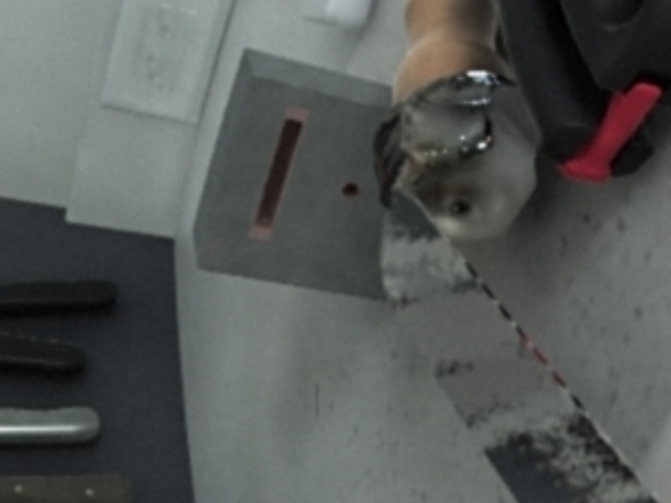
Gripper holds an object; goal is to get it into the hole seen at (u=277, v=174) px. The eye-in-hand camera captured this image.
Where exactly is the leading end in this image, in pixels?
(384, 227)

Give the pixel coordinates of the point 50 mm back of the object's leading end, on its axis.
(478, 362)

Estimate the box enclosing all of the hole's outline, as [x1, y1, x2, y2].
[253, 117, 303, 229]

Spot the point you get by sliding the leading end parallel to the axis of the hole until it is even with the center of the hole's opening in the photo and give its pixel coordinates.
(335, 135)

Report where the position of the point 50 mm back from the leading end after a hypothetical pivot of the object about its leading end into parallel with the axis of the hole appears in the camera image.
(451, 347)

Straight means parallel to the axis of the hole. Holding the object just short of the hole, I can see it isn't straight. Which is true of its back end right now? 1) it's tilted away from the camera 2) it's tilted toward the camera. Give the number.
1

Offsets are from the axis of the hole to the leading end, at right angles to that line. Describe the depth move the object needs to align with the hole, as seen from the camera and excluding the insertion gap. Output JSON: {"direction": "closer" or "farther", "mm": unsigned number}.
{"direction": "farther", "mm": 4}

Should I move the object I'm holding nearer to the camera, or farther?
I should move it farther.

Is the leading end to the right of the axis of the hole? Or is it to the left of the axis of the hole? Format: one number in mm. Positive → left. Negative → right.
-19

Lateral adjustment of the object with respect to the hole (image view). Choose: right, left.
Left

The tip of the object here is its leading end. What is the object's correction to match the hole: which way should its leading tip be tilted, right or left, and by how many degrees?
Right, 4 degrees

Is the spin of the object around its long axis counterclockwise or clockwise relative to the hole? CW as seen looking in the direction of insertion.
Counterclockwise

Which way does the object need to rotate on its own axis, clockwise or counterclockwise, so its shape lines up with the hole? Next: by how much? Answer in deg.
Clockwise, 12 degrees
